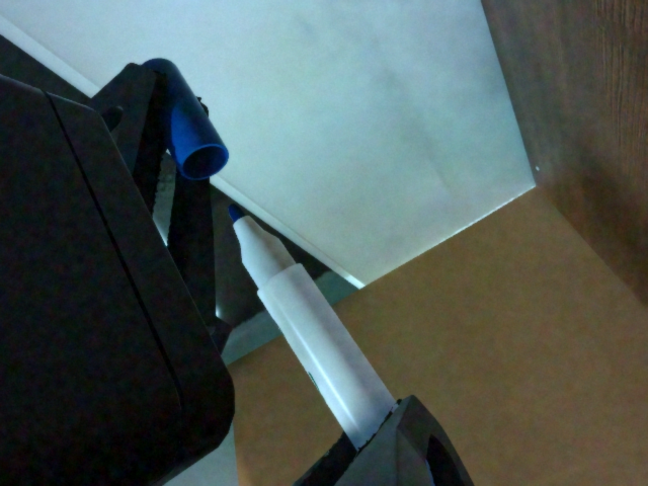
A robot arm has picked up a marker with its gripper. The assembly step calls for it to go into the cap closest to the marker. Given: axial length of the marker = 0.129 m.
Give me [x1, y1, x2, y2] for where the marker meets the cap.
[110, 150, 290, 330]
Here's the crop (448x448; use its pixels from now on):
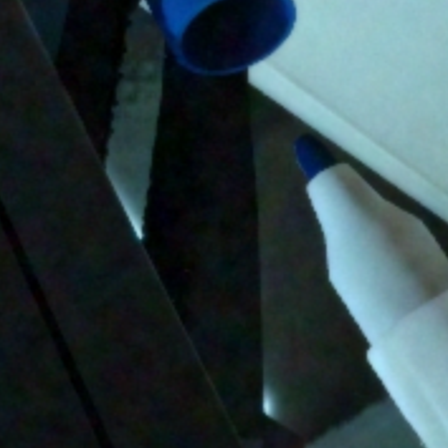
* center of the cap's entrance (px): (236, 31)
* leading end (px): (299, 135)
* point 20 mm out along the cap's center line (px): (309, 162)
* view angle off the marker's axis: 68°
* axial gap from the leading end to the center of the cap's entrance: 0.0115 m
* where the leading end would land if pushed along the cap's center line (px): (260, 65)
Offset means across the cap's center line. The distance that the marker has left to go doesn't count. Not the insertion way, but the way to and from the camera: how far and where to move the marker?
8.3 mm closer to the camera
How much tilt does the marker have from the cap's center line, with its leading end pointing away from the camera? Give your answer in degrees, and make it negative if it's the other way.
-8
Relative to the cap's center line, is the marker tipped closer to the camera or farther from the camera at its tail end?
farther
